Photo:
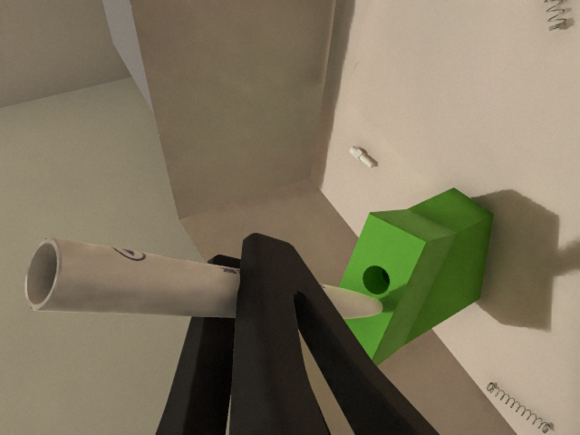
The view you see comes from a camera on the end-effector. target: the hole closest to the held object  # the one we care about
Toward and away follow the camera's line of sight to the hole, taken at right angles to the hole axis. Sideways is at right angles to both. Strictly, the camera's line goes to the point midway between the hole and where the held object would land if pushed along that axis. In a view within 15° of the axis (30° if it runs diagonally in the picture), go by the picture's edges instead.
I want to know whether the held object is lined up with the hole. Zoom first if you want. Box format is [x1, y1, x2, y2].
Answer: [300, 240, 420, 360]
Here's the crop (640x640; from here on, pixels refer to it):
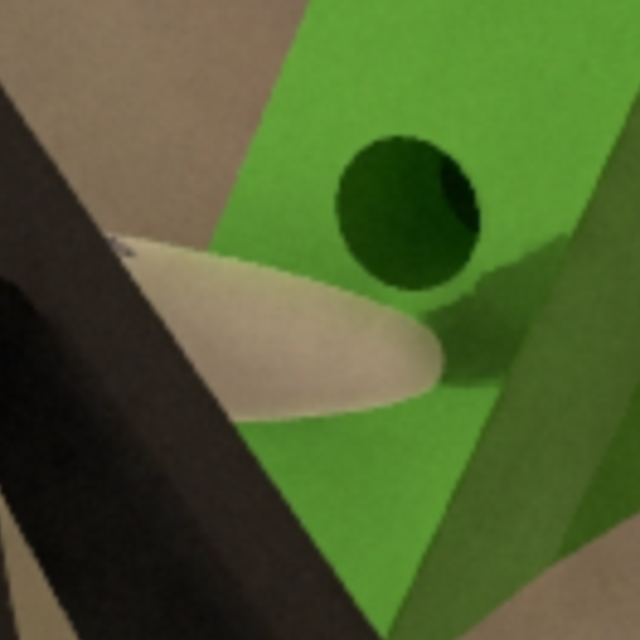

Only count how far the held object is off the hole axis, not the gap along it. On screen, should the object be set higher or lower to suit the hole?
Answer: higher

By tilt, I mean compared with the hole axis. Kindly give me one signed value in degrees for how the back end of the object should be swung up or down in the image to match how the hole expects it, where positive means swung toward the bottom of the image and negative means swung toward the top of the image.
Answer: +14°

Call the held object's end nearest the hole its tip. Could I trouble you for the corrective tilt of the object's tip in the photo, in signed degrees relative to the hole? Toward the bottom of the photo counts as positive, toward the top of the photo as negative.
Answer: -14°
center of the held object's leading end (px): (411, 358)
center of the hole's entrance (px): (406, 213)
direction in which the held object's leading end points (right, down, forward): [0.60, 0.21, 0.77]
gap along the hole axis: 1.5 mm
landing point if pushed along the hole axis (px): (422, 353)
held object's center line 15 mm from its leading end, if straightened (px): (300, 416)
